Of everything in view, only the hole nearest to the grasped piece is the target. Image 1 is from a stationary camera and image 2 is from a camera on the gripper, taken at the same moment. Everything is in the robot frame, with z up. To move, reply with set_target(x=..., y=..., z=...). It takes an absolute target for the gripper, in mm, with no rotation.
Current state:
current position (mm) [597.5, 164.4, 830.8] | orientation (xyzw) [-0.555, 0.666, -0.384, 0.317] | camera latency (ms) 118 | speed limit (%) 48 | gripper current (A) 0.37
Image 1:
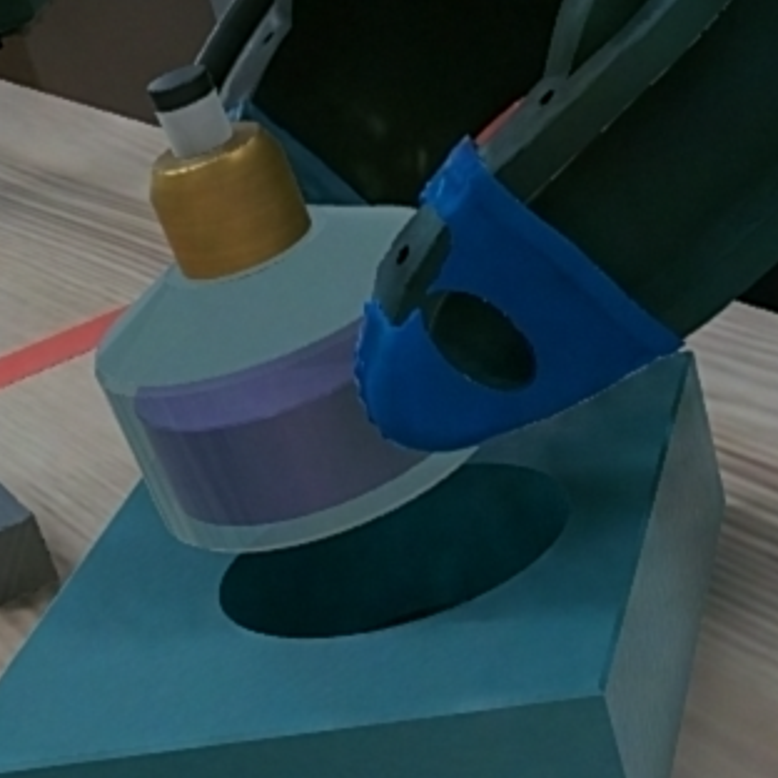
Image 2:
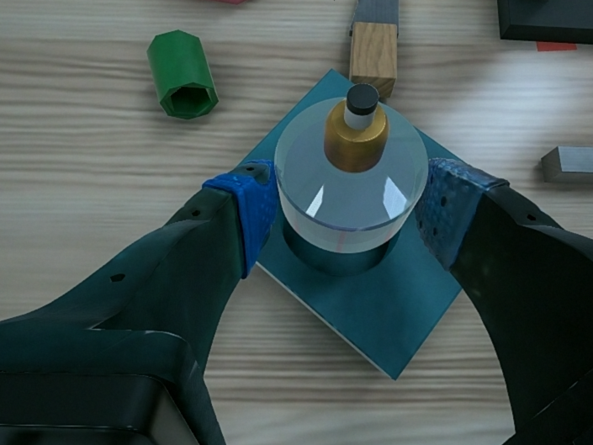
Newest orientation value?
[-0.555, 0.666, -0.384, 0.317]

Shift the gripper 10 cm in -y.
set_target(x=597.5, y=64.4, z=830.8)
